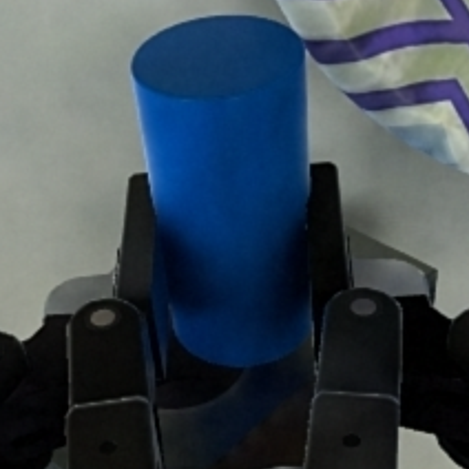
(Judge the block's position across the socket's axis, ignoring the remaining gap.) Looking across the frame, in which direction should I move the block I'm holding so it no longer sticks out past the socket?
To the left.

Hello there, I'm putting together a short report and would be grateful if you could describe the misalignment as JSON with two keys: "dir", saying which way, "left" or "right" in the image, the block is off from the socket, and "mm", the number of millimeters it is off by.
{"dir": "right", "mm": 14.9}

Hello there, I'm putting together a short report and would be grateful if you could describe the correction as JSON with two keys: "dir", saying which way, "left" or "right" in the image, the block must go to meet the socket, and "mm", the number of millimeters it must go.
{"dir": "left", "mm": 14.9}
